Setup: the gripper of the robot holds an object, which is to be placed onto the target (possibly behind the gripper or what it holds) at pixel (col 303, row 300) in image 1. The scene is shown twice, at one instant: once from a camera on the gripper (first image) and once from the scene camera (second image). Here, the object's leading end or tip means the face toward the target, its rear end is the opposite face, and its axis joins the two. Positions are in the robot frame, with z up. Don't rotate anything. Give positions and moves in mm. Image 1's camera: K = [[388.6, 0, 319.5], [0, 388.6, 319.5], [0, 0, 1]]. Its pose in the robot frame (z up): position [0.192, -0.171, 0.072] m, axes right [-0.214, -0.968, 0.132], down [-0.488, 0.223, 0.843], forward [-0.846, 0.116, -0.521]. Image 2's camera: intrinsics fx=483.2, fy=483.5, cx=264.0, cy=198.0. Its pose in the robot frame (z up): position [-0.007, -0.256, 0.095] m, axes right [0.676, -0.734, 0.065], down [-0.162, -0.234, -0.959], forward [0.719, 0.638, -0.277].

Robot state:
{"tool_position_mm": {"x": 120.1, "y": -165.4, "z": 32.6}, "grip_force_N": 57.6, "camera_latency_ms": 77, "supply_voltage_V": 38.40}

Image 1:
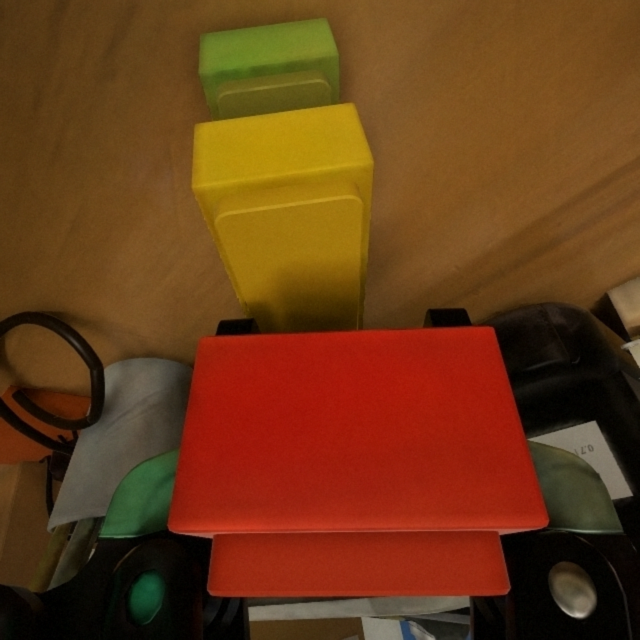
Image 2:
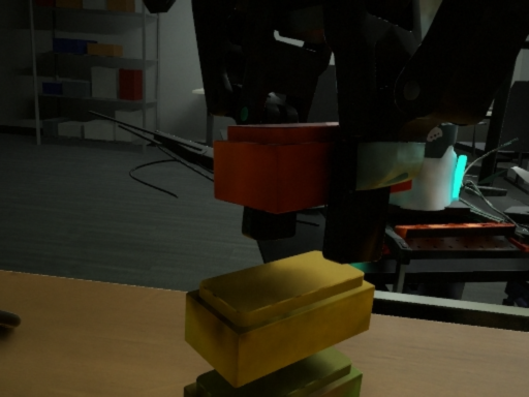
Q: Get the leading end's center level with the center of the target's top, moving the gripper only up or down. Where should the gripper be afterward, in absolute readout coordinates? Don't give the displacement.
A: {"x": 120.1, "y": -165.4, "z": 1.4}
